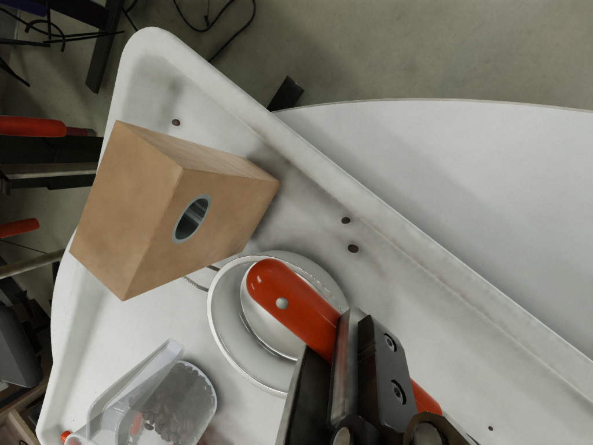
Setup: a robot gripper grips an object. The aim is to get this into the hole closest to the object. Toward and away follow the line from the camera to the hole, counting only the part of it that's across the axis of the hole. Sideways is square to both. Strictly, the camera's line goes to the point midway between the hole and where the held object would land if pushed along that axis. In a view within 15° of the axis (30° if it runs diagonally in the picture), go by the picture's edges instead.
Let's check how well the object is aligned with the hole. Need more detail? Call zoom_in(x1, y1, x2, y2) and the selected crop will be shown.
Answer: zoom_in(170, 100, 420, 350)
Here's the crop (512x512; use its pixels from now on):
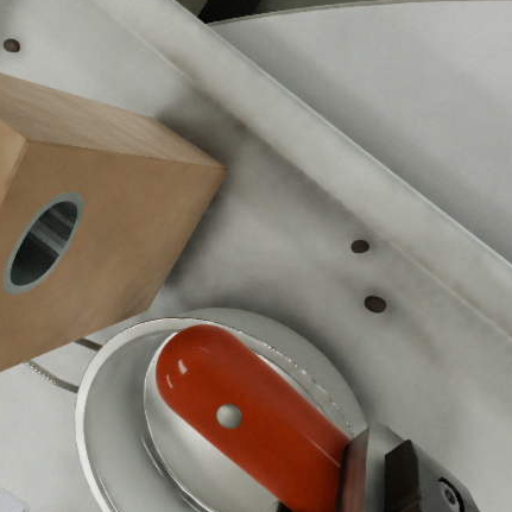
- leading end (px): (167,341)
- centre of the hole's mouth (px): (44,244)
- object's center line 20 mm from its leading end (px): (250,412)
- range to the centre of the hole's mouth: 10.4 cm
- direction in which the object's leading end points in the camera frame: [-0.76, -0.65, 0.02]
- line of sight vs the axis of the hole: 60°
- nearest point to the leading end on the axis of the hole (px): (164,336)
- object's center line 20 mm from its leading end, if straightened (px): (255,408)
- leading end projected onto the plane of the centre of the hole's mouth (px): (52,252)
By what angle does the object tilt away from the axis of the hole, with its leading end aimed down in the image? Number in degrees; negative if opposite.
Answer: -3
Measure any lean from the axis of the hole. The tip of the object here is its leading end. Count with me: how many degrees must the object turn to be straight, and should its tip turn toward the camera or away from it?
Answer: 11 degrees, away from the camera.
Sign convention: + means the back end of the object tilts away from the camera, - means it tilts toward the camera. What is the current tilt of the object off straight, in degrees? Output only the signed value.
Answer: +11
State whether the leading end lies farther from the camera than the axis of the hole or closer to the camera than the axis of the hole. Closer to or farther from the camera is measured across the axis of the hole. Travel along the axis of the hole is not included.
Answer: farther
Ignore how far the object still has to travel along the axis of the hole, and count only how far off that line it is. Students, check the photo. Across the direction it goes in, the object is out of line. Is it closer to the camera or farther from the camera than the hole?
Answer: Farther
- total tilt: 12°
